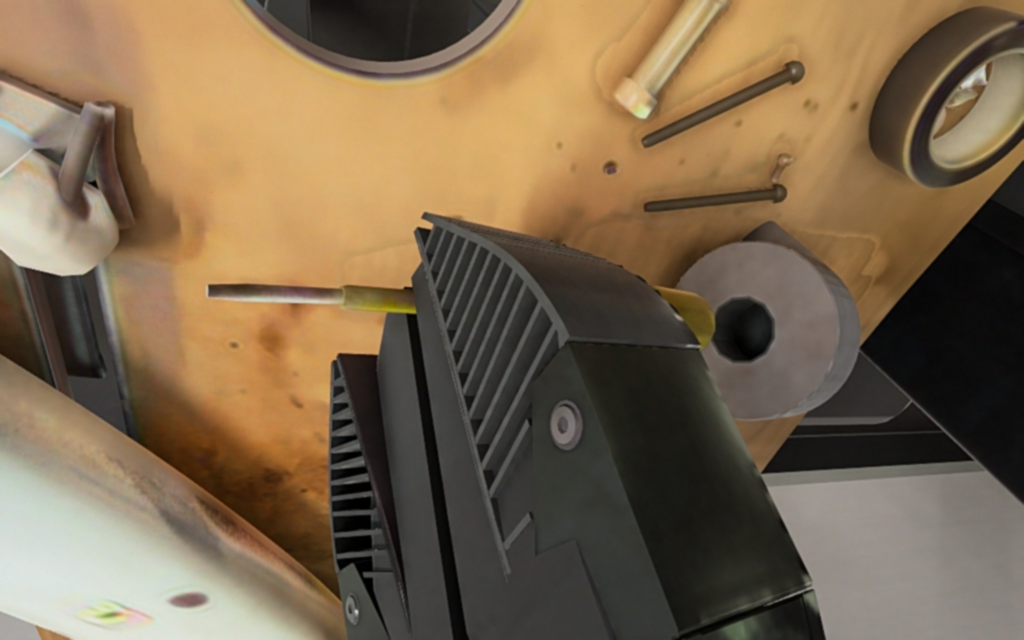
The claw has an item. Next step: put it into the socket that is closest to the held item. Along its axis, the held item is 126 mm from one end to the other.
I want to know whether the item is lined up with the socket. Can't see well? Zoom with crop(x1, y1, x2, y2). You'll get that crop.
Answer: crop(560, 190, 810, 440)
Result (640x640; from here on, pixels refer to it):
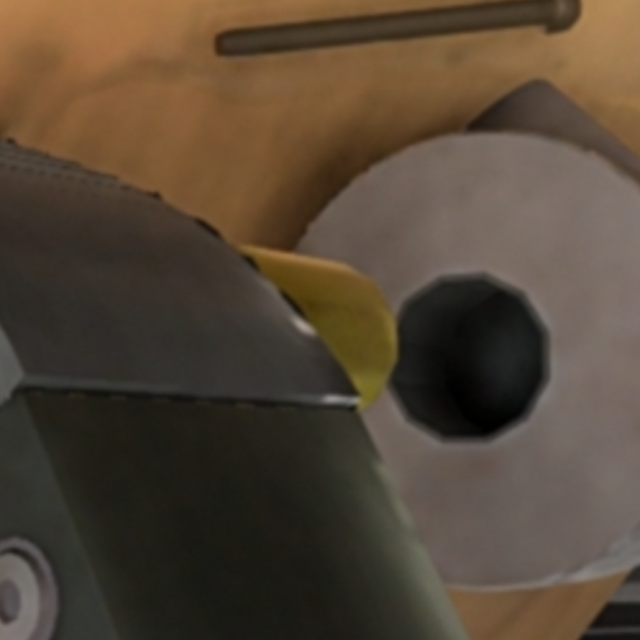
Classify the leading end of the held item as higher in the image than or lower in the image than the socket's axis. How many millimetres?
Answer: 0.0 mm
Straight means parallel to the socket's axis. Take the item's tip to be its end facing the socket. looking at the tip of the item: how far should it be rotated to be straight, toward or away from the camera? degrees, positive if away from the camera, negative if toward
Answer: +6.7°
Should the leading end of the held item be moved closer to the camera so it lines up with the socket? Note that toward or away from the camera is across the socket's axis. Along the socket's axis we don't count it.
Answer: No
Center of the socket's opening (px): [463, 358]
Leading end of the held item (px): [334, 343]
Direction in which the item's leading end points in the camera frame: [0.79, 0.05, 0.61]
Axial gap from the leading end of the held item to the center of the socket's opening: 41.9 mm
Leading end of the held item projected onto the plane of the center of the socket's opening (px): [496, 362]
